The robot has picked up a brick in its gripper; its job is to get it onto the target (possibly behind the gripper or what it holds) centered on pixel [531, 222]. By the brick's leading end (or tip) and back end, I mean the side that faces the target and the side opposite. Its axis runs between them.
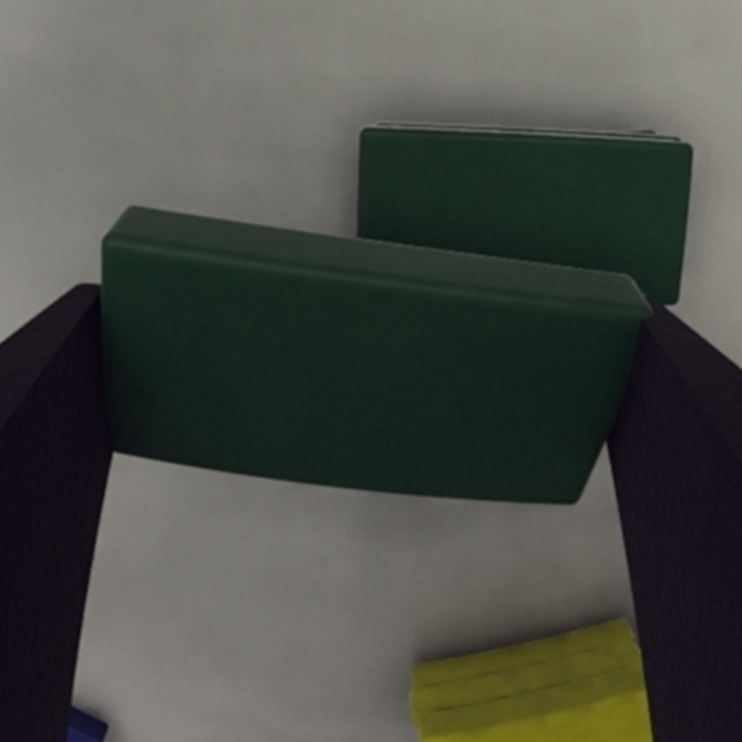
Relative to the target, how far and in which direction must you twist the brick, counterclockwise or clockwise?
Twist it 7.0° counterclockwise.
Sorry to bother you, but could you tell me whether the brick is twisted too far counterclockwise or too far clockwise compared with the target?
Clockwise
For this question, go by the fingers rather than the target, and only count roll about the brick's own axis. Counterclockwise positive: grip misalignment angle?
-7.5°
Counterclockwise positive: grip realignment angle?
+7.5°
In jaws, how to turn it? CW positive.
-7.5°
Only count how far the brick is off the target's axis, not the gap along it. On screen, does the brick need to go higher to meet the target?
Yes
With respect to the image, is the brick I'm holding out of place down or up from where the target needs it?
down
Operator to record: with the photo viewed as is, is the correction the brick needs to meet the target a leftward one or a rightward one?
Rightward
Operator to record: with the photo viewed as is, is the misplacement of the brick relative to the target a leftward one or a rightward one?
Leftward
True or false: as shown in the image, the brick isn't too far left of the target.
False
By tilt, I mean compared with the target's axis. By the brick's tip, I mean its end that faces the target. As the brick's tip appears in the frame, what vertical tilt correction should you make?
Tip tilted down
